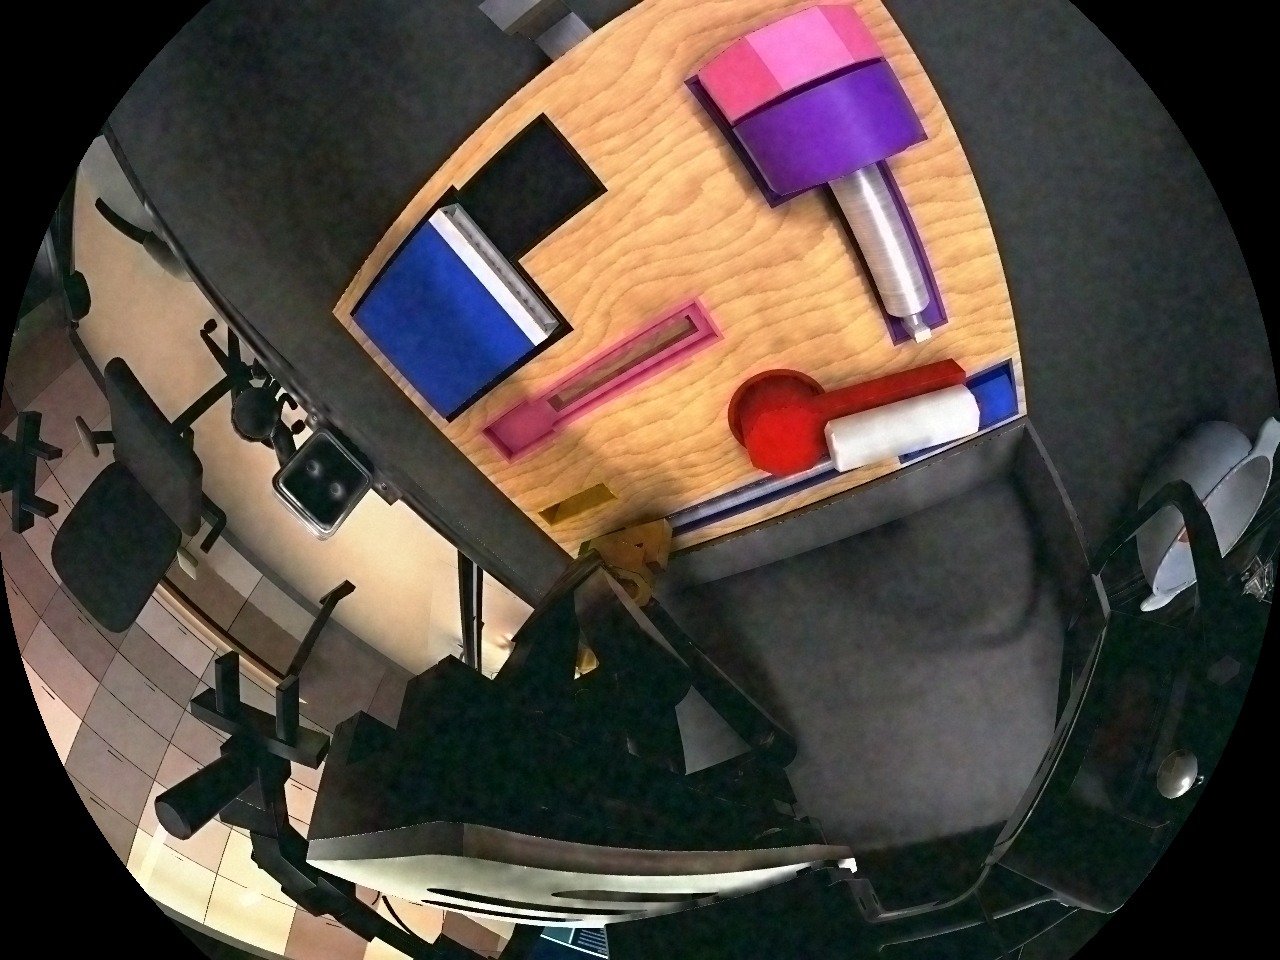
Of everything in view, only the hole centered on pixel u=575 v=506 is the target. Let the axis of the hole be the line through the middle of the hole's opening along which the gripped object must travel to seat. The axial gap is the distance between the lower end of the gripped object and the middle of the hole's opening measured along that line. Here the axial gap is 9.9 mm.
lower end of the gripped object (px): (630, 534)
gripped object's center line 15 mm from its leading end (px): (623, 562)
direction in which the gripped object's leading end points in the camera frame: [0.17, -0.64, 0.75]
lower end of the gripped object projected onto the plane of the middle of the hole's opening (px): (634, 517)
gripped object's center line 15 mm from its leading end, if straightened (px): (624, 562)

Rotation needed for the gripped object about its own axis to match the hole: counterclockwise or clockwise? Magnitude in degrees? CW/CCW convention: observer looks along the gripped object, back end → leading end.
5° counterclockwise

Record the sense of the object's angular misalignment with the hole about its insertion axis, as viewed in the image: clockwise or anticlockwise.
clockwise

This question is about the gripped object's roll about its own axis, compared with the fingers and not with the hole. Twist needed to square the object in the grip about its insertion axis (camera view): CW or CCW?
CCW

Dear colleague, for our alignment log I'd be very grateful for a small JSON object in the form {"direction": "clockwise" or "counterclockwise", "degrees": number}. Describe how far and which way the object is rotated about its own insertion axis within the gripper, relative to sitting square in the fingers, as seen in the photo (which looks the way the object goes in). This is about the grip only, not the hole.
{"direction": "clockwise", "degrees": 6}

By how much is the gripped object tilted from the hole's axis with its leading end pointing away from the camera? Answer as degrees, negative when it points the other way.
0
